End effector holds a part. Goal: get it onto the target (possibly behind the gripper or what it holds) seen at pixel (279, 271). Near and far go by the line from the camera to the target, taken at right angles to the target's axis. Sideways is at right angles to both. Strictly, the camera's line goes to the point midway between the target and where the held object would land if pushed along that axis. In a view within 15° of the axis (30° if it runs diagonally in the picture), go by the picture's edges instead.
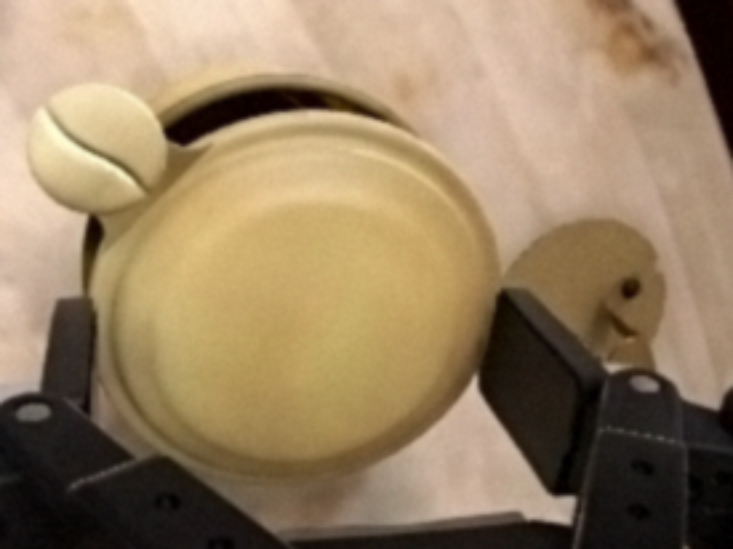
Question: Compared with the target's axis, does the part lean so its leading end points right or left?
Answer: Right

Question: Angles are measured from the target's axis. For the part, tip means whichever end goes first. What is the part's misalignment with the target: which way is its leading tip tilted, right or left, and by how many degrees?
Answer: Right, 3 degrees

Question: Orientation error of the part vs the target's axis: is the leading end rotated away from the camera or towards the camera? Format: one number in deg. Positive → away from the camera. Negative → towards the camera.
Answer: -4

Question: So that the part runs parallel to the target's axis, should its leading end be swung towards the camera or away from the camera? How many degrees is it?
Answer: 4° away

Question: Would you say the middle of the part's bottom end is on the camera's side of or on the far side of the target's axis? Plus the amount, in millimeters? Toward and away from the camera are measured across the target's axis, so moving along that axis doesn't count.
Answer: 6.5 mm to the far side
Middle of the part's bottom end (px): [299, 314]
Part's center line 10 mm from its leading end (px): [309, 344]
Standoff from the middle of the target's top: 5.7 mm
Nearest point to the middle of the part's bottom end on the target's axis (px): [285, 284]
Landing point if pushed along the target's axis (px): [292, 301]
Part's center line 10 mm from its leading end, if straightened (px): [310, 339]
